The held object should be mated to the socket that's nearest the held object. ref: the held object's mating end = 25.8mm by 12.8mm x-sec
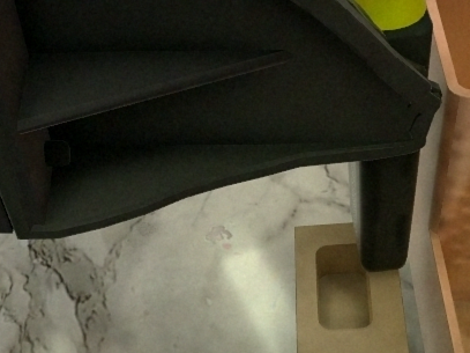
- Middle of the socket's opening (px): (342, 284)
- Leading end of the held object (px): (377, 238)
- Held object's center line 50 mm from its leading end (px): (381, 97)
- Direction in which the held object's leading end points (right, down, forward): [0.16, 0.56, 0.81]
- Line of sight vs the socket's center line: 32.9°
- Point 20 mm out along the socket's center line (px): (341, 240)
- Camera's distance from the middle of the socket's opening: 17.3 cm
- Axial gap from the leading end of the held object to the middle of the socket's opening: 0.5 mm
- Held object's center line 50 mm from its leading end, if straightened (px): (383, 99)
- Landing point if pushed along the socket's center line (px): (377, 240)
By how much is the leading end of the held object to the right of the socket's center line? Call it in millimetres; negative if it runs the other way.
9.3
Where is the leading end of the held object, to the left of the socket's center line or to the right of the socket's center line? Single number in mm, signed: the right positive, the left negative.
9.3
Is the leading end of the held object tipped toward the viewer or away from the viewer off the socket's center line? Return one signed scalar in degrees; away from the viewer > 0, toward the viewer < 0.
-0.7
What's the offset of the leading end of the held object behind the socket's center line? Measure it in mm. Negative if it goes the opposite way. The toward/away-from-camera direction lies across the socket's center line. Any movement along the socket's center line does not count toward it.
15.0
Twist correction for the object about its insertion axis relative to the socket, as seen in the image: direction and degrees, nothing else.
clockwise 4.7°
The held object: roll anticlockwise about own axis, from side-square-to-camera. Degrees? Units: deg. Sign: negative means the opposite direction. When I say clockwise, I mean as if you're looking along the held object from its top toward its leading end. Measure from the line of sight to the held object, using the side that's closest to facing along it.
10.8
